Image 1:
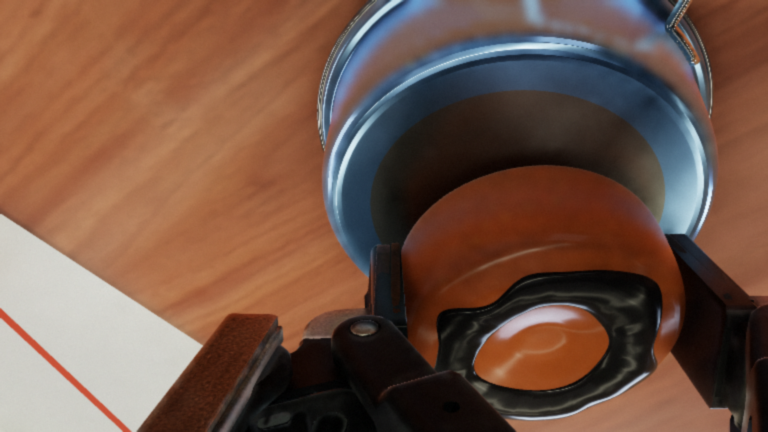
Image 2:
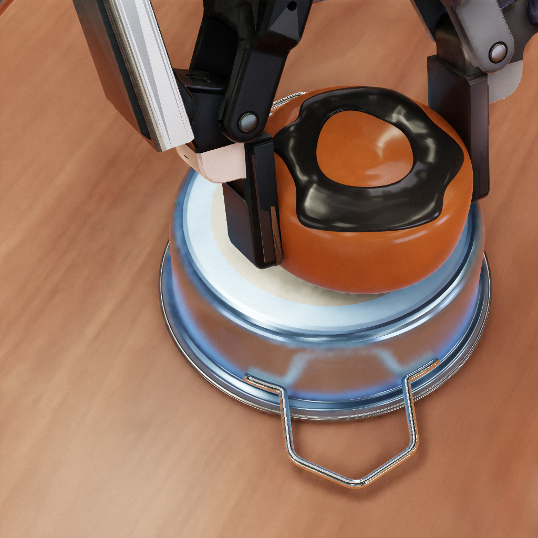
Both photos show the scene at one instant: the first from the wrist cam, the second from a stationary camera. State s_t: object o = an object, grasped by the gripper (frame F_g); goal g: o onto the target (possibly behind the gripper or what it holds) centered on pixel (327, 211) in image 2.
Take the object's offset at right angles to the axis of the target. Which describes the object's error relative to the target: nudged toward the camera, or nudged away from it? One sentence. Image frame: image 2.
It's nudged toward the camera.
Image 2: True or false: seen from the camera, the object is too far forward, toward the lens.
True
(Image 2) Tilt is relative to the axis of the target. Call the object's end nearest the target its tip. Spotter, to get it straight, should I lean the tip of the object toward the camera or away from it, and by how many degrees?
Away from the camera, 3.7°
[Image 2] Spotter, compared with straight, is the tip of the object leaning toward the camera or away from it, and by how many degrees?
Toward the camera, 3.7°
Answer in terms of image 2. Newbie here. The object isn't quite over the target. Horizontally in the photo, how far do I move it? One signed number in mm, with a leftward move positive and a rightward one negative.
+7.4 mm
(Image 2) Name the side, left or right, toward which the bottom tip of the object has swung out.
left
